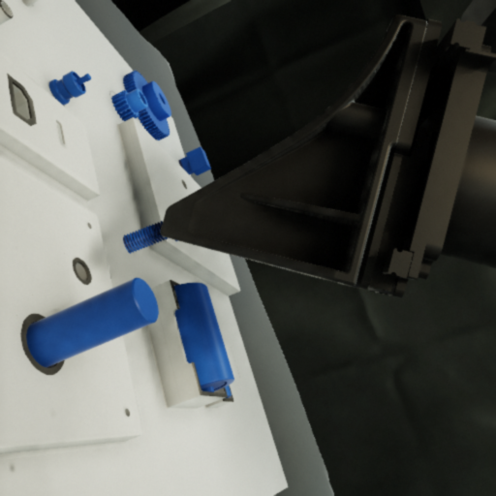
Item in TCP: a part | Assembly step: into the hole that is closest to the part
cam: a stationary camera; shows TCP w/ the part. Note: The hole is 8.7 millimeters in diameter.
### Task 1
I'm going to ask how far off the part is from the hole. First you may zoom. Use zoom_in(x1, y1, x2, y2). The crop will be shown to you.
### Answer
zoom_in(40, 190, 160, 310)
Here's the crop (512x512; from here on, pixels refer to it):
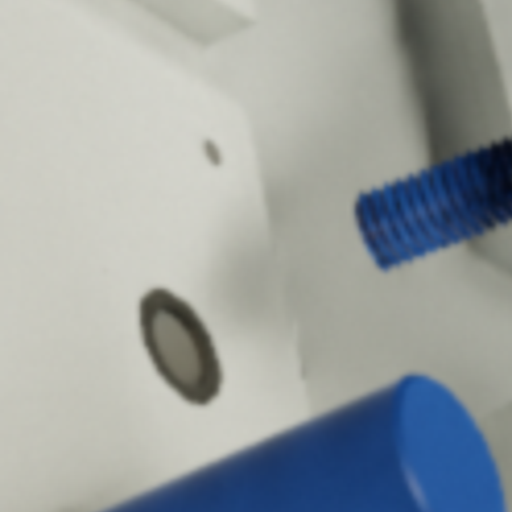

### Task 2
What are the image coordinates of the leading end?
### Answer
[371, 232]

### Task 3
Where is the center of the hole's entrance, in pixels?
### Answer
[181, 346]

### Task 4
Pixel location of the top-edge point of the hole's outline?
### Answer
[161, 307]

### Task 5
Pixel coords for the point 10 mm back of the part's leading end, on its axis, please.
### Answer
[464, 196]

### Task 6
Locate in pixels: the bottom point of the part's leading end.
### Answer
[387, 271]

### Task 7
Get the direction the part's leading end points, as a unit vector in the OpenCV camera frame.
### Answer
[-0.93, 0.36, 0.03]

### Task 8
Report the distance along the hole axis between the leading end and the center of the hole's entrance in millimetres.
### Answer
24 mm

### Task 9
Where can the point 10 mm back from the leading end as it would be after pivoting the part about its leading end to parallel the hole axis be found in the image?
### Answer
[457, 193]

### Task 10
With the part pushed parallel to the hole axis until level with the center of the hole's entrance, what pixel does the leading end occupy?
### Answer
[172, 323]

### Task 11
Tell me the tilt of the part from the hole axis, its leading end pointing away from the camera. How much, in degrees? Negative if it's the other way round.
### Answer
-8

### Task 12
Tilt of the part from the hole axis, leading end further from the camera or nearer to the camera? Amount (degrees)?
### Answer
Nearer, 8°

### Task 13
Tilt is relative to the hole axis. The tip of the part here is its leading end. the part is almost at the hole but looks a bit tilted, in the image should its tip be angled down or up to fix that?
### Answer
its tip should be angled down.

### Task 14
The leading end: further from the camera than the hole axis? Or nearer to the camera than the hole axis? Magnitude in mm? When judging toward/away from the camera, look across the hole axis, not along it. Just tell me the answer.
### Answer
0 mm
